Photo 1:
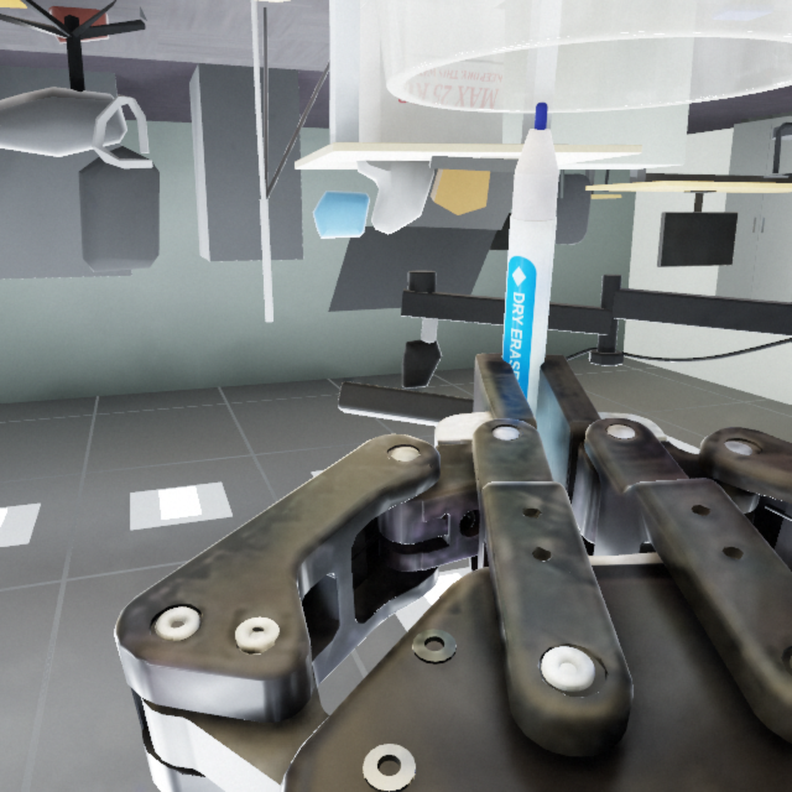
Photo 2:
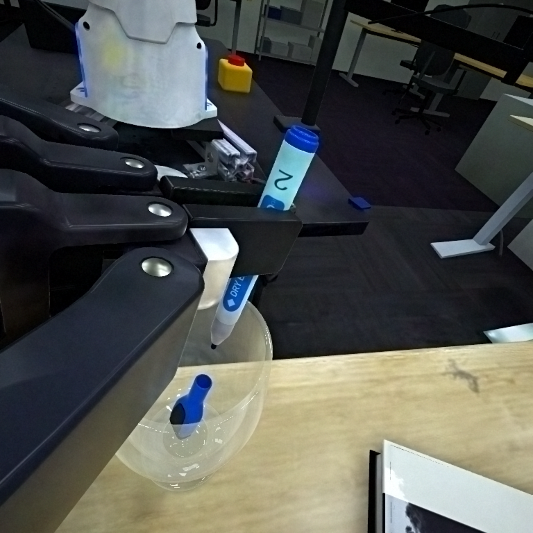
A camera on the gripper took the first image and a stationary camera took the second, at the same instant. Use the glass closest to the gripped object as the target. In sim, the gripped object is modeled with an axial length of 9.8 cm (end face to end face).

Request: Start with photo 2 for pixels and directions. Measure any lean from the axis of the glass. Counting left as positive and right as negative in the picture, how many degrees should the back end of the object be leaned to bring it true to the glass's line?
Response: 10°

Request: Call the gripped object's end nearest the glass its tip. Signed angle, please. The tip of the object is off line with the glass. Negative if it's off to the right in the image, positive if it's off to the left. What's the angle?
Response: 10°

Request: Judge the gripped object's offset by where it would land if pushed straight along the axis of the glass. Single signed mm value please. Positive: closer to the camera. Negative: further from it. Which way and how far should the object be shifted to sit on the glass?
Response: -4

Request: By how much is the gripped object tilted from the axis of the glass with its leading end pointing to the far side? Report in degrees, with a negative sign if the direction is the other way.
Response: -5

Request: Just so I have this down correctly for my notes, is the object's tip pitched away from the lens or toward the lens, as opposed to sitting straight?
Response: Toward

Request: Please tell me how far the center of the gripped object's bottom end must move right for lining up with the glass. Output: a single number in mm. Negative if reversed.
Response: -11

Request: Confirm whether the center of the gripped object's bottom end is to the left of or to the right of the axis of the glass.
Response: Right
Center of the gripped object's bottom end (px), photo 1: (542, 102)
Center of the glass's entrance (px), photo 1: (599, 84)
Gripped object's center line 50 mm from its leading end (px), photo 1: (524, 341)
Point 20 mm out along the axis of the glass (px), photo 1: (593, 197)
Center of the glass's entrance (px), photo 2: (188, 341)
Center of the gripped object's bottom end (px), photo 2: (212, 348)
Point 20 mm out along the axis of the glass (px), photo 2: (189, 313)
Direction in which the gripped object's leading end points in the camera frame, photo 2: [-0.36, 0.75, 0.56]
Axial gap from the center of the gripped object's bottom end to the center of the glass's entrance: 2 mm
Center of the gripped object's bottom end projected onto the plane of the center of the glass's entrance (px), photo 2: (212, 350)
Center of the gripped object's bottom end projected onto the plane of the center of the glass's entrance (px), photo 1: (542, 92)

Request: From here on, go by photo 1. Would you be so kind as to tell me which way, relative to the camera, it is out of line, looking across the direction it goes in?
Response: Away from the camera

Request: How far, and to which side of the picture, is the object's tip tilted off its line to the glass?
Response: 3° to the right

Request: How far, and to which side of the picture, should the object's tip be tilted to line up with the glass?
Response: 3° to the left
